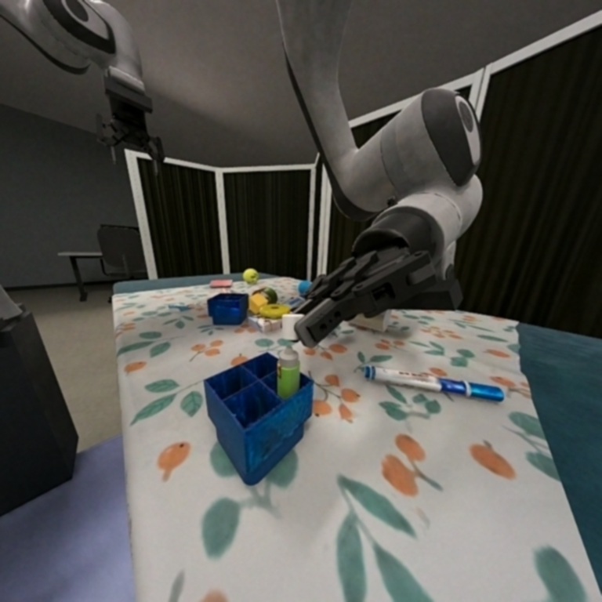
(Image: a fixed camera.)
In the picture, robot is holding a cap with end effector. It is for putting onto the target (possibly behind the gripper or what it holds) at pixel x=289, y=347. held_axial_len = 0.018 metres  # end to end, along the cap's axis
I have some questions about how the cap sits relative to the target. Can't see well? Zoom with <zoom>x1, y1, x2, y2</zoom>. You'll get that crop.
<zoom>240, 290, 340, 390</zoom>
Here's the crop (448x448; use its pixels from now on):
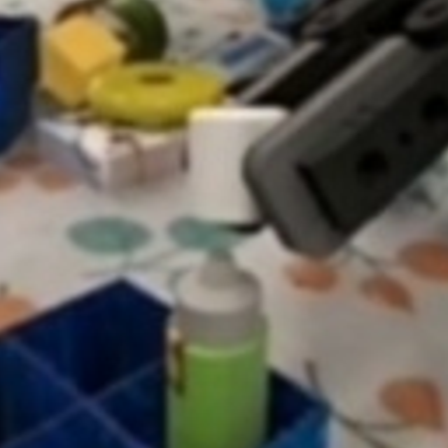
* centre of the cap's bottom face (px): [238, 214]
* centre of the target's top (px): [219, 254]
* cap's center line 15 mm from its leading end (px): [239, 129]
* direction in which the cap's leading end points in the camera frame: [-0.01, 1.00, -0.03]
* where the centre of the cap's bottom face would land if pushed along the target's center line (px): [238, 240]
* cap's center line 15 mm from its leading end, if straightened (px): [240, 135]
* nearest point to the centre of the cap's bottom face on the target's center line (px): [220, 227]
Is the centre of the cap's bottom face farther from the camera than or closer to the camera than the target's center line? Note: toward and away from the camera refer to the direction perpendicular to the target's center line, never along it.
farther
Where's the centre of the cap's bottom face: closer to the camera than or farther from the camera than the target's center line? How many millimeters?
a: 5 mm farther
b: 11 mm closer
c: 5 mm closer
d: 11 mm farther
a
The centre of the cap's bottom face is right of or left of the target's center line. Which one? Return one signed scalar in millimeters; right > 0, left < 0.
3
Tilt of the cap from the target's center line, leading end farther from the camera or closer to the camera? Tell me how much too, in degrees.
closer, 17°
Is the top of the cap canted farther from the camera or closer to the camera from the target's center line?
farther
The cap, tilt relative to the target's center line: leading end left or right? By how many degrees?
0°
